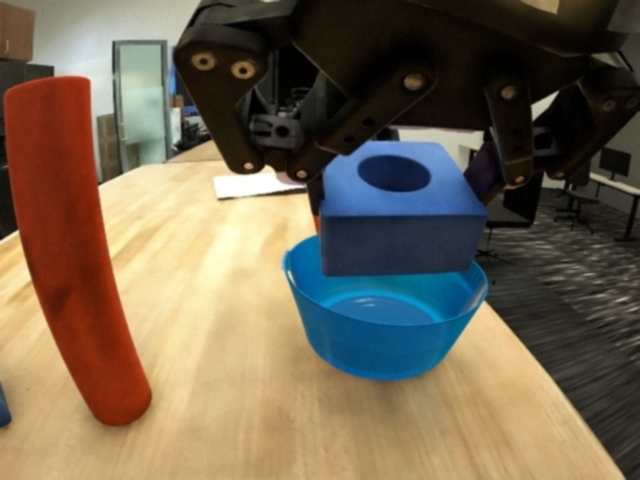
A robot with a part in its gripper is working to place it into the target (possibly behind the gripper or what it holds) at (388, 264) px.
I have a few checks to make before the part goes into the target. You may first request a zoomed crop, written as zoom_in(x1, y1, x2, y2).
zoom_in(190, 70, 560, 440)
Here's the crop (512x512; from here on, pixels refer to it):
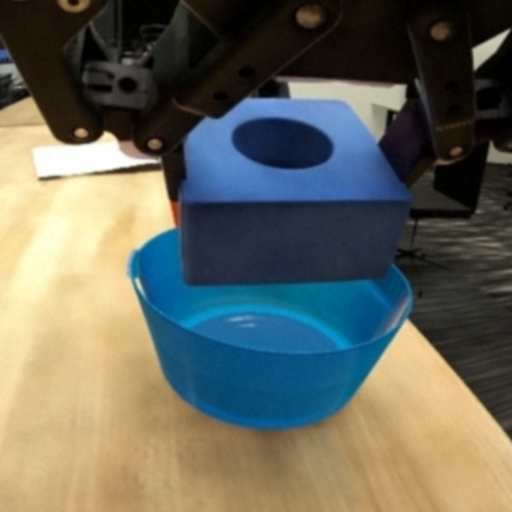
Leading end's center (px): (271, 218)
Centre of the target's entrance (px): (274, 269)
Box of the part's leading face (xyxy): [177, 168, 387, 290]
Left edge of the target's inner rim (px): (141, 253)
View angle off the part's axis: 52°
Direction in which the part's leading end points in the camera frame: [0.02, 0.76, 0.65]
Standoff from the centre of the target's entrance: 0.021 m
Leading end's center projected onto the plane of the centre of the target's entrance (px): (266, 264)
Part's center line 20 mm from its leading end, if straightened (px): (276, 171)
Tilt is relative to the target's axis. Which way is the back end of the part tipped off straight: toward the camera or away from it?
The back end is tipped toward the camera.
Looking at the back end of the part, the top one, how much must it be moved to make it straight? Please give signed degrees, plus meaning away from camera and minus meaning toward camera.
+18°
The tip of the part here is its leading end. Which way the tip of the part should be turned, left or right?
It should be turned to the right.
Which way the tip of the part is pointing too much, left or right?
It points too much to the left.
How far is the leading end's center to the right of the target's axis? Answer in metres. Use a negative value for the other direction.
-0.003
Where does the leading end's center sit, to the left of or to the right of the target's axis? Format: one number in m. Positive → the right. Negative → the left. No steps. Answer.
-0.003
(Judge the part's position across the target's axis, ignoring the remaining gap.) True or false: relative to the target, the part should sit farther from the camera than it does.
False
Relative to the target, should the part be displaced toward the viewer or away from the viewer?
Toward the viewer
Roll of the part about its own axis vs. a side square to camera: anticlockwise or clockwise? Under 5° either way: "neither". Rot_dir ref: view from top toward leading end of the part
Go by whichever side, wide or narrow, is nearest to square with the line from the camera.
Anticlockwise
